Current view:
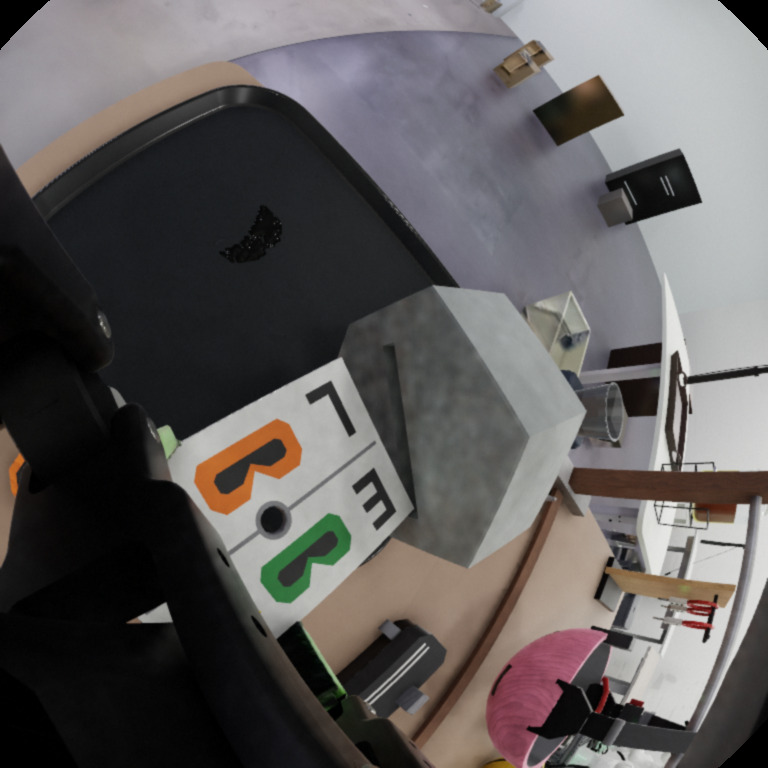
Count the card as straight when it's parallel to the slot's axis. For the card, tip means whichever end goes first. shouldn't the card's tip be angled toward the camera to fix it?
yes
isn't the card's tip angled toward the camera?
no
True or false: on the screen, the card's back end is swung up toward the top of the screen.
False
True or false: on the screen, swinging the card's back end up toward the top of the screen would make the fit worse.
False
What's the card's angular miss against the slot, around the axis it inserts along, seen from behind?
3 degrees counterclockwise
